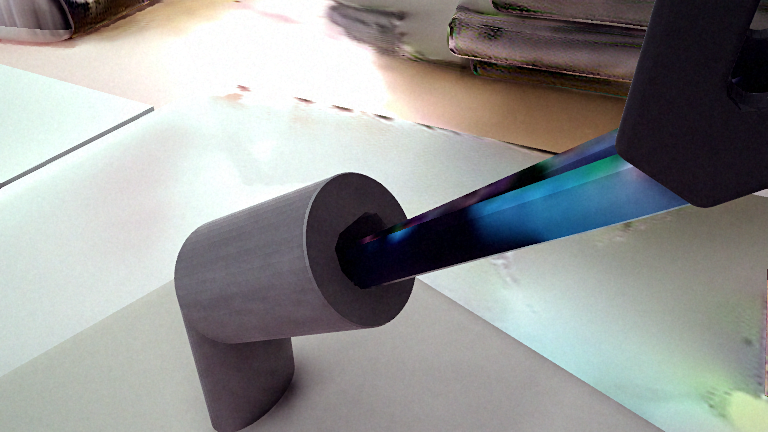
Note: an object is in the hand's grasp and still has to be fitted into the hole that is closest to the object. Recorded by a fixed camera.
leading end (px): [363, 265]
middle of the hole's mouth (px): [366, 248]
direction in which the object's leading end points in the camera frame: [-0.67, 0.29, 0.68]
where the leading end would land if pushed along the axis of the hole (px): [357, 266]
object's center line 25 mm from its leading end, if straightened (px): [447, 247]
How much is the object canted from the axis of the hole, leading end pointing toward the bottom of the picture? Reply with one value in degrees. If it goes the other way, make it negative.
5
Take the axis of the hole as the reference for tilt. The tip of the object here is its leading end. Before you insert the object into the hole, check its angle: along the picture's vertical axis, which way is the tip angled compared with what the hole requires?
Down
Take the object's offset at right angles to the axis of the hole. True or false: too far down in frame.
True
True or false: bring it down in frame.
False
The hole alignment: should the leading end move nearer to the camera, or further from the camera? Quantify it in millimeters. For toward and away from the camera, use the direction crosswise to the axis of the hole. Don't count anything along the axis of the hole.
further, 4.1 mm
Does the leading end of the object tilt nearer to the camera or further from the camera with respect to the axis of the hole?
further
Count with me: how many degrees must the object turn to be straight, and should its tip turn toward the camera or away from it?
2 degrees, toward the camera.
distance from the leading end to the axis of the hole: 5.7 mm
